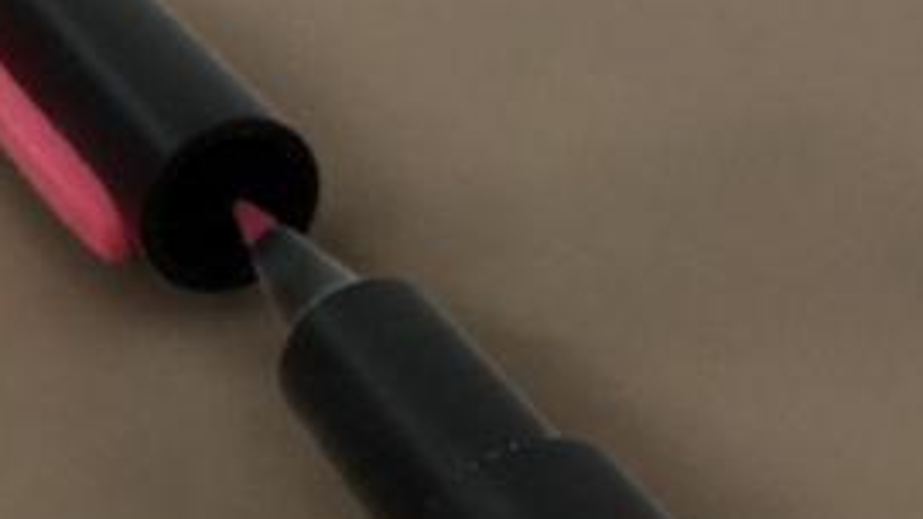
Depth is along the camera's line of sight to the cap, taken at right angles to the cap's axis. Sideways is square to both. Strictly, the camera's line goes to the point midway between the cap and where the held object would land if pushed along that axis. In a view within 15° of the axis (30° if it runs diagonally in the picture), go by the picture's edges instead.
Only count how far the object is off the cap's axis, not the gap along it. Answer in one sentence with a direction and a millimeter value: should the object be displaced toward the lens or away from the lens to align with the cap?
It should be displaced 1.9 mm away from the lens.
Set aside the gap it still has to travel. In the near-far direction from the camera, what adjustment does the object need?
Move it farther from the camera.
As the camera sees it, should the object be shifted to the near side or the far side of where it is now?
the far side
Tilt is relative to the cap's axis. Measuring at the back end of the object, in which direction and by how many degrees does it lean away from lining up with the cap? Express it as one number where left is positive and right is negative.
+2°
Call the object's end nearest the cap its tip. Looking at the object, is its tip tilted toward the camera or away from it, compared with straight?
away
